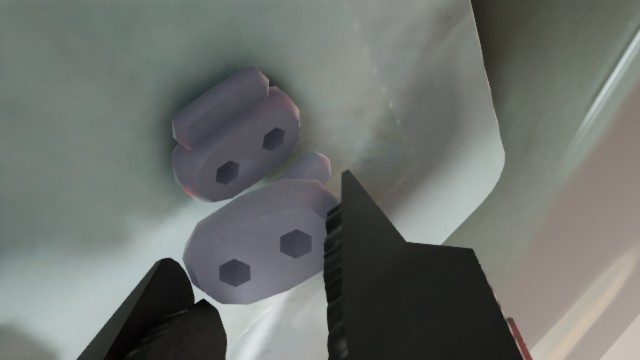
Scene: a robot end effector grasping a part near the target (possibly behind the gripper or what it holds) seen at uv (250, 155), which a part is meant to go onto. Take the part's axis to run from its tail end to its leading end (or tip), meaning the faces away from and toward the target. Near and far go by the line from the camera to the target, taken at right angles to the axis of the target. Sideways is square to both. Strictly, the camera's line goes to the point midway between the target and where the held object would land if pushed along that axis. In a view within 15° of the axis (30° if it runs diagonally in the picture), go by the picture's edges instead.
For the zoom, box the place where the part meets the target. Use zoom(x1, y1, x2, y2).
zoom(120, 10, 470, 360)
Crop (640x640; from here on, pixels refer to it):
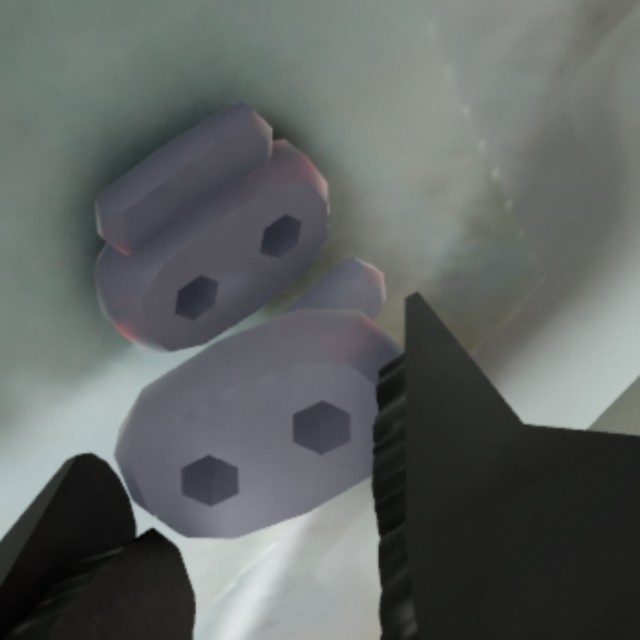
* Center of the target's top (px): (238, 266)
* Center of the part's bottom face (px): (266, 397)
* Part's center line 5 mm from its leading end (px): (265, 436)
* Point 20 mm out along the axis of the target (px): (385, 403)
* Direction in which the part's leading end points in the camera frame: [-0.06, -0.50, 0.87]
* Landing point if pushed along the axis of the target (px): (170, 297)
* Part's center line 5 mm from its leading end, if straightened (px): (305, 436)
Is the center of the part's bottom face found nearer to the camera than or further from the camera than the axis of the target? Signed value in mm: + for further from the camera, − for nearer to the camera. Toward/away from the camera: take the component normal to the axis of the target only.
-3
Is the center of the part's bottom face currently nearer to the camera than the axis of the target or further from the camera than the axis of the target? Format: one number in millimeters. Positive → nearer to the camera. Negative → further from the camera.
3
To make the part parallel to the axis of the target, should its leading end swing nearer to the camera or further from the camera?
Nearer
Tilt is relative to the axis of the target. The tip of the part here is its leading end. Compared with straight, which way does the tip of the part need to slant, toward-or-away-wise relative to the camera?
Toward the camera
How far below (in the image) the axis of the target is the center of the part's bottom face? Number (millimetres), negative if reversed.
6
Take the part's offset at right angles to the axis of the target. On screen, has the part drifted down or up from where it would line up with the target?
Down
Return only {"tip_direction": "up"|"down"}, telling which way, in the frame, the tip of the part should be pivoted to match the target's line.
{"tip_direction": "down"}
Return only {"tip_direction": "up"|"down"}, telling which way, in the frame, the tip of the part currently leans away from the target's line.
{"tip_direction": "up"}
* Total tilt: 36.2 degrees
